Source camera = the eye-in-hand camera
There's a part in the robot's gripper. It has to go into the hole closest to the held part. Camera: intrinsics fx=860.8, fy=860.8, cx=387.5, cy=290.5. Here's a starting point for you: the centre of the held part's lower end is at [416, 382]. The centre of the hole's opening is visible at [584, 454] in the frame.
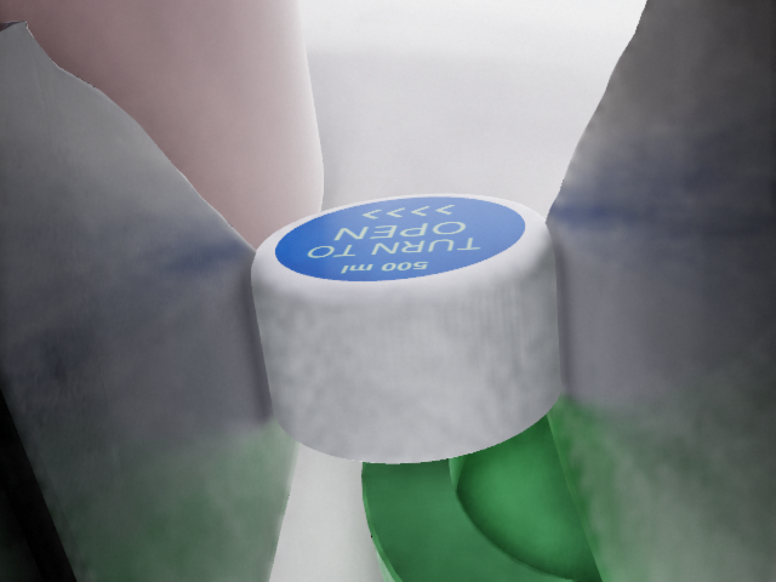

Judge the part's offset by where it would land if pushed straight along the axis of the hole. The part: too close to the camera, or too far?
Too close

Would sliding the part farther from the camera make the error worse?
No

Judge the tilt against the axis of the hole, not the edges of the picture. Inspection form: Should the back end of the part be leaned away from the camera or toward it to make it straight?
The back end should be leaned 22° toward the camera.

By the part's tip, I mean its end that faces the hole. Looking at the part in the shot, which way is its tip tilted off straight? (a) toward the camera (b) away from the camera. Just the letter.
a

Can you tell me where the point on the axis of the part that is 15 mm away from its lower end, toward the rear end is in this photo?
[400, 247]

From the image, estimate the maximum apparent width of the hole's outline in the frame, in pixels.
282 px

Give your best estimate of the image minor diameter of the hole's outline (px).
227 px

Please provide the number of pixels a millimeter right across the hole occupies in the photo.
8.6

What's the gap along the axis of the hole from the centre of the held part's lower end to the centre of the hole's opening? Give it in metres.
0.0174 m

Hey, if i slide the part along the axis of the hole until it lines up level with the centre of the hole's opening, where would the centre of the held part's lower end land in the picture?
[432, 475]
